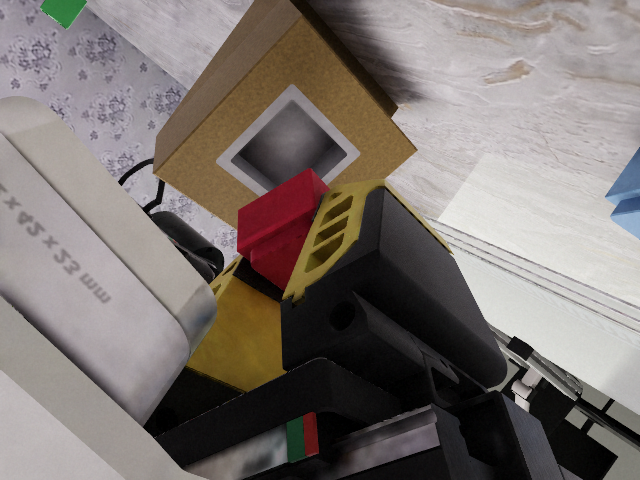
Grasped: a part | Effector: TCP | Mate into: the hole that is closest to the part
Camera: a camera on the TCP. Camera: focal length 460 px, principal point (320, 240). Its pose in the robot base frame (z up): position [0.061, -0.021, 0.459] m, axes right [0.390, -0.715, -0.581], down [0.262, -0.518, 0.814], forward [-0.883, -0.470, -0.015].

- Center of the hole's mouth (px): (290, 157)
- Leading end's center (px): (299, 214)
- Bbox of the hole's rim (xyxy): [229, 98, 348, 208]
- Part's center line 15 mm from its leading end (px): (302, 245)
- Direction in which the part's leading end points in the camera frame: [-0.10, -0.75, 0.66]

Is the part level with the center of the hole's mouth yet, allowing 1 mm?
No
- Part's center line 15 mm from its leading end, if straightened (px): (307, 239)
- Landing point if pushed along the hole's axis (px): (283, 169)

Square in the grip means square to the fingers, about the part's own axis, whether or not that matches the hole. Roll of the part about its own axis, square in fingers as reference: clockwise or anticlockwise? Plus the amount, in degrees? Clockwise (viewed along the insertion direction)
Clockwise, 6 deg

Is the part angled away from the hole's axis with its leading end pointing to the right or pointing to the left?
Right

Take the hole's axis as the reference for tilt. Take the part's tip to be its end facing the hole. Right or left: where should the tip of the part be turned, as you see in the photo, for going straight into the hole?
left

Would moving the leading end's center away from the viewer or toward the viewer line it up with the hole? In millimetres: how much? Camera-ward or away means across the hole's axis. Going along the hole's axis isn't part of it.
Toward, 4.0 mm

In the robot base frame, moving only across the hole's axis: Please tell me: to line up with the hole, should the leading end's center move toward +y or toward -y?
+y

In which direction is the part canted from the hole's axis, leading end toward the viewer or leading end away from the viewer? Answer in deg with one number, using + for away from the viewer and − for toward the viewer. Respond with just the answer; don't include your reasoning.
-9

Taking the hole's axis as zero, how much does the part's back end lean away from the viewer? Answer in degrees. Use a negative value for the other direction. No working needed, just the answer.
9

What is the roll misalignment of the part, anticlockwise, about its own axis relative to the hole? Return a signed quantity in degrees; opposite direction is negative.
-6

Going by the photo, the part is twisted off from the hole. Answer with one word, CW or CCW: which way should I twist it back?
CCW

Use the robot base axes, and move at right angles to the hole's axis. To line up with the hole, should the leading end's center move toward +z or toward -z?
-z

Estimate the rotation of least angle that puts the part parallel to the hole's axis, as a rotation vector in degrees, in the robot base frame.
[1, 13, 3]

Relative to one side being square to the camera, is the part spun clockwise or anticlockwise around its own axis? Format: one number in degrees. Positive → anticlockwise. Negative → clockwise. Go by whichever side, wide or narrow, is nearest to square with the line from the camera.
32
